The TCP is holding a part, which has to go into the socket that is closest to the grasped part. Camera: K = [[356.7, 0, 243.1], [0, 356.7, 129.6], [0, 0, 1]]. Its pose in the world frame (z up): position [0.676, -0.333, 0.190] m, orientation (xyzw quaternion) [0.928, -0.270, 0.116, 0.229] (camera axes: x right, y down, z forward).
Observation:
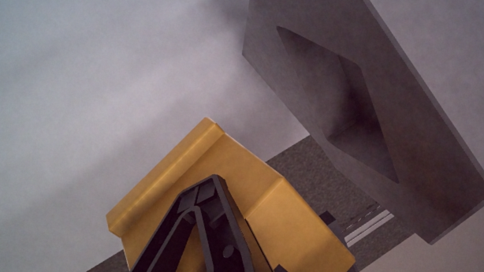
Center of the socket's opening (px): [336, 106]
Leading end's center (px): [282, 188]
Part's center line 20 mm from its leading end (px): [238, 234]
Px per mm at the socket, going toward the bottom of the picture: 3.0
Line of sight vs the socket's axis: 71°
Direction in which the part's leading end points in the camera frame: [0.70, -0.71, 0.12]

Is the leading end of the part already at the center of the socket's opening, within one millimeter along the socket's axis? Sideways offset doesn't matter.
No
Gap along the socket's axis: 30.6 mm
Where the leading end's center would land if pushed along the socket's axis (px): [358, 134]

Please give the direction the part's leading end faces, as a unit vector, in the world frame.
[0.98, 0.16, -0.12]

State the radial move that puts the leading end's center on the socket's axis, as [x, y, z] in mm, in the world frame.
[0.0, 8.6, -8.1]

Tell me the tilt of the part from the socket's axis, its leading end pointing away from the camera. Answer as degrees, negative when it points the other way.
0

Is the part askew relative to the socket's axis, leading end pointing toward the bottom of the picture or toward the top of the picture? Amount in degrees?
12° up

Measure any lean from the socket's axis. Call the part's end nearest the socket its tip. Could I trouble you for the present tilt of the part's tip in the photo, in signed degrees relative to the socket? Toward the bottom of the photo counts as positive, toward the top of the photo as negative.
-12°

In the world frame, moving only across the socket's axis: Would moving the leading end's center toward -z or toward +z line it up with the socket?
-z
